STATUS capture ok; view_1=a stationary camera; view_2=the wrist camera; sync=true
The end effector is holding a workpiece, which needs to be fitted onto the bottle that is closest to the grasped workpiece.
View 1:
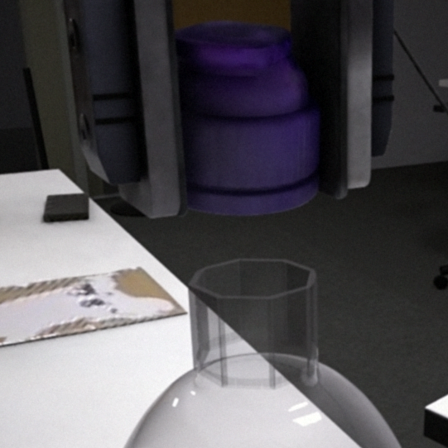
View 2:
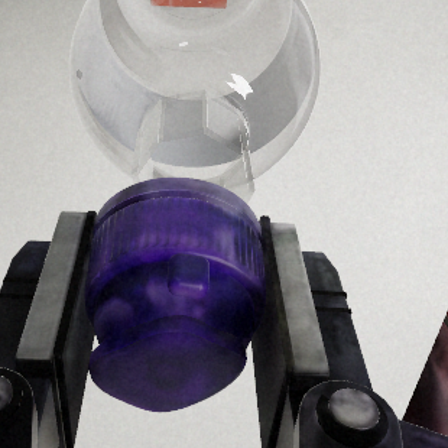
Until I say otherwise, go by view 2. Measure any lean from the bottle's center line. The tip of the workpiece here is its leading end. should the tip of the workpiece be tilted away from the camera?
yes
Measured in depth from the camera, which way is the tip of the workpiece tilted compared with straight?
Toward the camera
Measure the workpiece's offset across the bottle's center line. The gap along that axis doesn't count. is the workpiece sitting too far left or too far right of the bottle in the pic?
too far left
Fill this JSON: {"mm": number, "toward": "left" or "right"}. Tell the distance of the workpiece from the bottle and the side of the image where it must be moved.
{"mm": 3, "toward": "right"}
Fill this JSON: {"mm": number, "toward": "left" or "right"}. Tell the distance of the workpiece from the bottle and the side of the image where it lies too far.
{"mm": 3, "toward": "left"}
